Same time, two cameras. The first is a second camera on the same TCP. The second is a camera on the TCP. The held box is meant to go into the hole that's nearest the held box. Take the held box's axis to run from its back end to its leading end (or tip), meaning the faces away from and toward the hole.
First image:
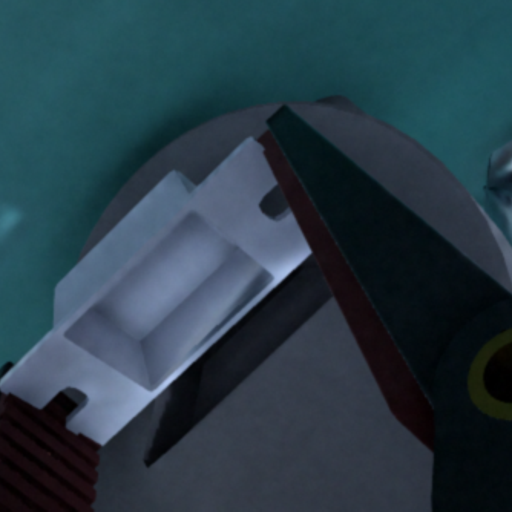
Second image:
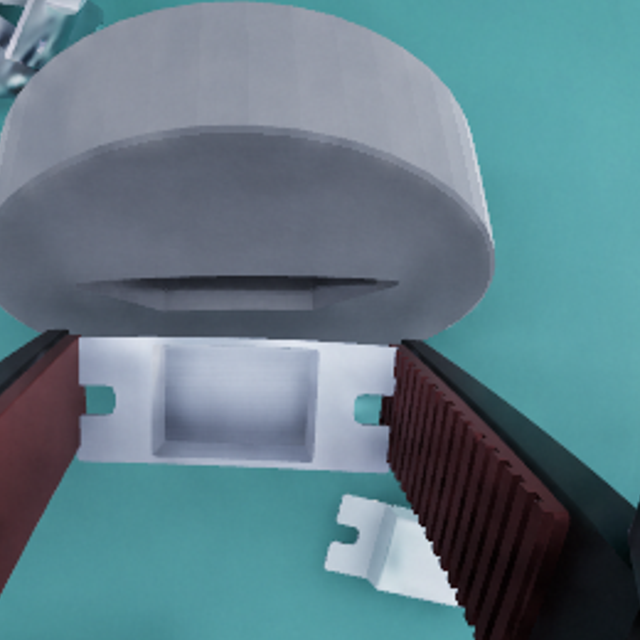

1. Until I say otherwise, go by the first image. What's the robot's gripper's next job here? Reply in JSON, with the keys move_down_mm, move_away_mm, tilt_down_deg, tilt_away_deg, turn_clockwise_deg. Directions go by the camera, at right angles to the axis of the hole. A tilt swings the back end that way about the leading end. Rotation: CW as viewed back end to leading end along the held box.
{"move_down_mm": 0.9, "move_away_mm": -1.6, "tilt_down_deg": 15, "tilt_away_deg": -21, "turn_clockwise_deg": 0}
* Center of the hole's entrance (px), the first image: (237, 333)
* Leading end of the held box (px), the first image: (209, 317)
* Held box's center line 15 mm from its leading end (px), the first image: (153, 274)
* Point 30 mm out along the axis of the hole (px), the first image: (144, 300)
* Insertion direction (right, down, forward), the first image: [0.59, 0.38, 0.71]
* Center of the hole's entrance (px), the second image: (236, 293)
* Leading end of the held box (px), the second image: (236, 336)
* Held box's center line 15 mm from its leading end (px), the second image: (234, 410)
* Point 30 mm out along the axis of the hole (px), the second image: (235, 440)
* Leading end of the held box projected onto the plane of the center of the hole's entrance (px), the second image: (236, 297)
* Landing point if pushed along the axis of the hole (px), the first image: (232, 326)
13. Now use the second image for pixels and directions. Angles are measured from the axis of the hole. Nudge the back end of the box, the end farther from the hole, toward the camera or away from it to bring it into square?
Toward the camera
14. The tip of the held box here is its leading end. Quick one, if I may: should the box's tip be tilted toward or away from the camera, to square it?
Away
